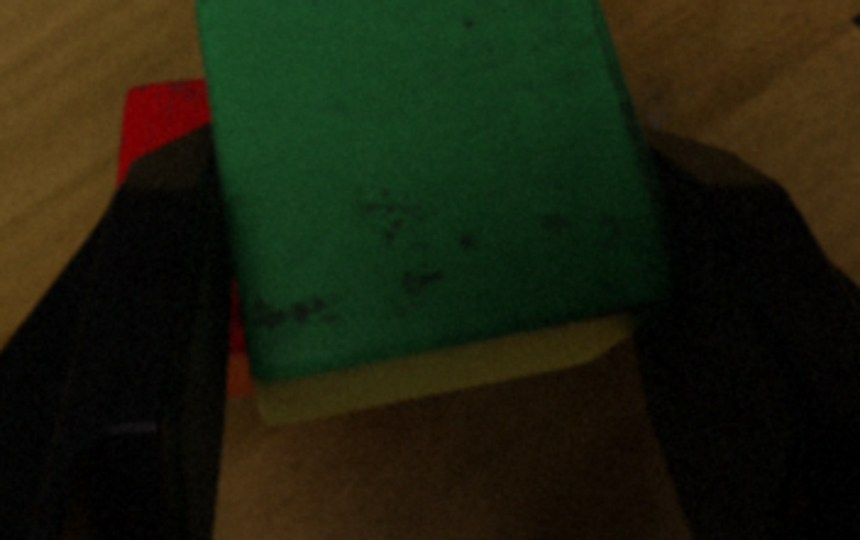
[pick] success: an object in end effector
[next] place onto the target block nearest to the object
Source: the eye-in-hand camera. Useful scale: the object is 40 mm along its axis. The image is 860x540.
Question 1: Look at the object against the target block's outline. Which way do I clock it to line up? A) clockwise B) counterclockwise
A

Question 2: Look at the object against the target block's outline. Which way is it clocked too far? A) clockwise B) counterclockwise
B

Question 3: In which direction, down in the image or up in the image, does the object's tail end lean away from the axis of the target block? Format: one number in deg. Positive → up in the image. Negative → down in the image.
-1.2

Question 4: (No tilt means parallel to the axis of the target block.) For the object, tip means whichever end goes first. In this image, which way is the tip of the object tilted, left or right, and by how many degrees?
Left, 14.6 degrees

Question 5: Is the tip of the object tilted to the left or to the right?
The tip is tilted to the left.

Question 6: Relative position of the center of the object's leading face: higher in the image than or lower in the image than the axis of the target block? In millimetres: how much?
Lower, 7.5 mm

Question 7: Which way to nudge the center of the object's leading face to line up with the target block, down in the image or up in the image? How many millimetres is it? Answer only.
Up, 7.5 mm

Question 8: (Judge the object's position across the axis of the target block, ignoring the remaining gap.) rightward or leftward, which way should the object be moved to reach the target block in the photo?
leftward

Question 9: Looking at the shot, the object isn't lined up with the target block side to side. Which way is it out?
Right

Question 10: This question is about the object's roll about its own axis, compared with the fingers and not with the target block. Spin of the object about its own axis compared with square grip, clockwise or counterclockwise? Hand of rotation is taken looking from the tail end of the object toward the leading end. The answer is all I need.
Counterclockwise
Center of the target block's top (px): (245, 202)
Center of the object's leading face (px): (395, 231)
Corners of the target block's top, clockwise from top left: (120, 82), (384, 56), (392, 344), (95, 358)
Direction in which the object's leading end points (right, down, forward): [-0.04, 0.44, 0.90]
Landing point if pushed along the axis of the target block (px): (406, 246)
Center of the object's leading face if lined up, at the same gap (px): (228, 185)
